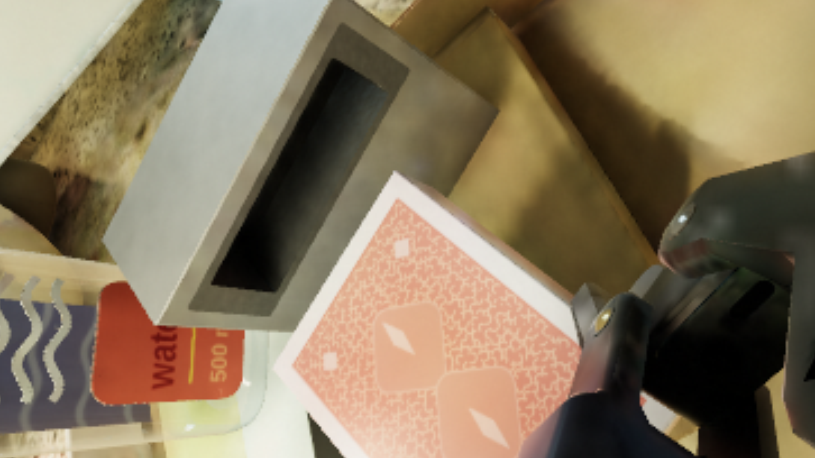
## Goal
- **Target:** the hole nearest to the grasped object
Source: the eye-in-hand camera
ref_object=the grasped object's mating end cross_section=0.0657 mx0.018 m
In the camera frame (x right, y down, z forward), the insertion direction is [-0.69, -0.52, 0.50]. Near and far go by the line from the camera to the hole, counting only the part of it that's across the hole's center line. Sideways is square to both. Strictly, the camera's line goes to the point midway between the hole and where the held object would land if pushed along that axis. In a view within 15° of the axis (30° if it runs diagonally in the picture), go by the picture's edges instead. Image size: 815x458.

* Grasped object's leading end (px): (353, 275)
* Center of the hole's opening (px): (301, 185)
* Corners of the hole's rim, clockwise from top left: (332, 56), (390, 92), (275, 293), (208, 284)
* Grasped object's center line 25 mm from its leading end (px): (408, 327)
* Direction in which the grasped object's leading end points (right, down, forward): [-0.72, -0.55, 0.43]
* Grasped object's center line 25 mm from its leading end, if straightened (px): (404, 326)
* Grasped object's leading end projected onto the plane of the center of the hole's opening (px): (320, 242)

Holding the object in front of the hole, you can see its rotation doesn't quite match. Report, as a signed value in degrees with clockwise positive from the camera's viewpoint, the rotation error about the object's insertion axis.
+2 degrees

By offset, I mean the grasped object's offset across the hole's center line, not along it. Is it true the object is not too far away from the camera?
No

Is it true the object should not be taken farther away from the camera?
Yes

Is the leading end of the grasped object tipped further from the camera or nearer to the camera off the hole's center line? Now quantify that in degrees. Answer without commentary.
4 degrees nearer

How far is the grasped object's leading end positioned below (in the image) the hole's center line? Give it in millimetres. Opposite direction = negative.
8
